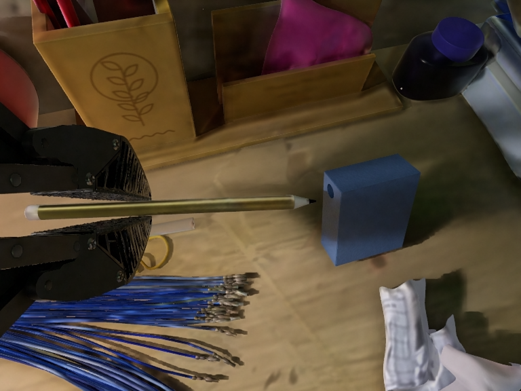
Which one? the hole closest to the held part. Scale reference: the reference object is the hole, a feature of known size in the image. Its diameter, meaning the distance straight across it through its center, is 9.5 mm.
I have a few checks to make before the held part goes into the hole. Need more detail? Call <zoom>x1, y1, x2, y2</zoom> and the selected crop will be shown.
<zoom>260, 130, 360, 230</zoom>
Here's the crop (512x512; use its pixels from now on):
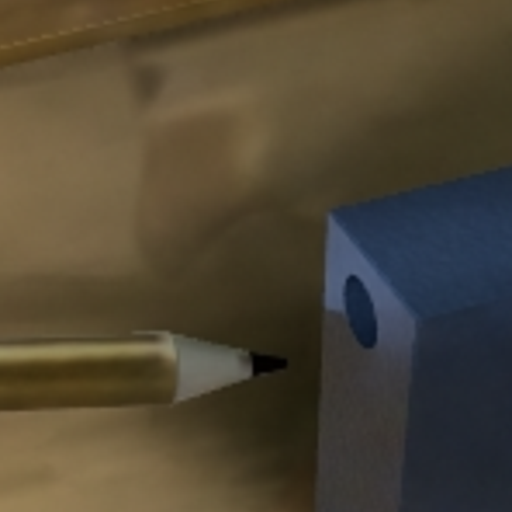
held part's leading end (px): [289, 363]
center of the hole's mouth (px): [360, 312]
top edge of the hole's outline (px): [350, 274]
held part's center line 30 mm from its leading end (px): [39, 373]
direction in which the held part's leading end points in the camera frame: [0.99, -0.04, 0.11]
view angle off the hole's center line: 69°
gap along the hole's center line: 12.0 mm
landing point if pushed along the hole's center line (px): [381, 339]
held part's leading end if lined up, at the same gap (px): [269, 335]
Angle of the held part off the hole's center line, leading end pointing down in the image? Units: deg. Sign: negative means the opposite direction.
12
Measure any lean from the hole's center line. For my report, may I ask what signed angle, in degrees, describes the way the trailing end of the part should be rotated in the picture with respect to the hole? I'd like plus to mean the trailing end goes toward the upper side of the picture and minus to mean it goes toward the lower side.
-12°
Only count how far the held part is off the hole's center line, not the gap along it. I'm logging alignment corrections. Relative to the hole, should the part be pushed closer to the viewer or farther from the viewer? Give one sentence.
It should be pushed farther from the viewer.
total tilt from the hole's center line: 12°
